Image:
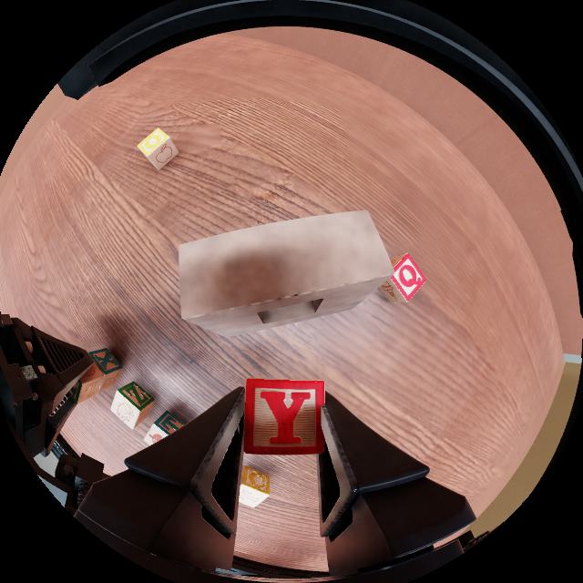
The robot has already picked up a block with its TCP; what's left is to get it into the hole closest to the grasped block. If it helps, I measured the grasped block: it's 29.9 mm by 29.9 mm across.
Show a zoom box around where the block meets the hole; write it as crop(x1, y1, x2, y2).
crop(140, 240, 360, 460)
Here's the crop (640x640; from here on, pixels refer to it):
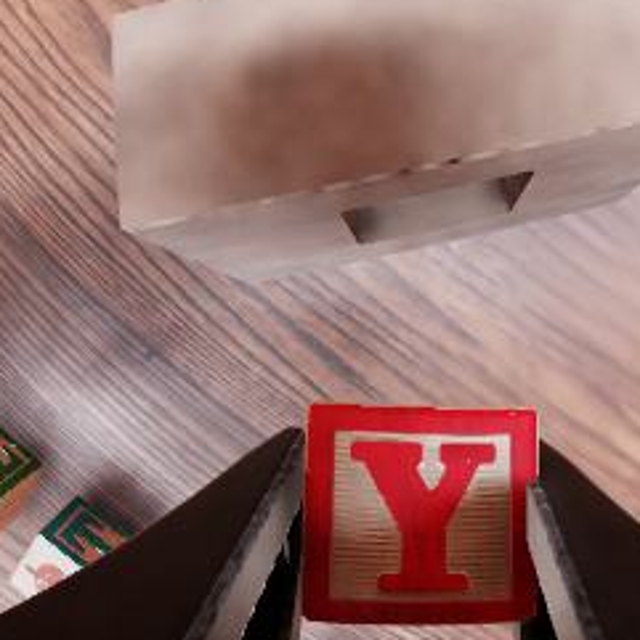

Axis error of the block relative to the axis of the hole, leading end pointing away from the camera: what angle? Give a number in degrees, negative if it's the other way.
8.3

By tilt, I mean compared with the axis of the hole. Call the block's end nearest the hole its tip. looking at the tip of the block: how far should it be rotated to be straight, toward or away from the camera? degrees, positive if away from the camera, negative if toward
-8.3°

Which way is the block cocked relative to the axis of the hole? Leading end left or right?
right

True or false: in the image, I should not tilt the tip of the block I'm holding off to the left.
False

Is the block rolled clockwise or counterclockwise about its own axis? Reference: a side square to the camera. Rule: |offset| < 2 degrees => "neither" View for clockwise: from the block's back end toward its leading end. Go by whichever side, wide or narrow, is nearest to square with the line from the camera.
clockwise

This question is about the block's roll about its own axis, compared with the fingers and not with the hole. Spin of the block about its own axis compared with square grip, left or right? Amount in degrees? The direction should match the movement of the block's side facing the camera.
5.1 degrees right

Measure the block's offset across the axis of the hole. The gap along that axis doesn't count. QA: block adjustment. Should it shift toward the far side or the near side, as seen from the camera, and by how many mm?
Far side, 12 mm

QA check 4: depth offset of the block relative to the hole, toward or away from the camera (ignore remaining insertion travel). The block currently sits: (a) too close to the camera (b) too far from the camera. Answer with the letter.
a

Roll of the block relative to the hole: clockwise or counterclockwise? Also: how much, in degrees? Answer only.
5.4 degrees clockwise
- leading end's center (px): [416, 409]
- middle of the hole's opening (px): [437, 212]
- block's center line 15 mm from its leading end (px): [414, 506]
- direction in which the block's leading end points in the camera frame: [0.01, -0.90, 0.44]
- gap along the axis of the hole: 31 mm
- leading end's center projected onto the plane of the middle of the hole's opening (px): [372, 210]
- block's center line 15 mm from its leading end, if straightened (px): [439, 501]
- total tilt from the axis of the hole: 16.0 degrees
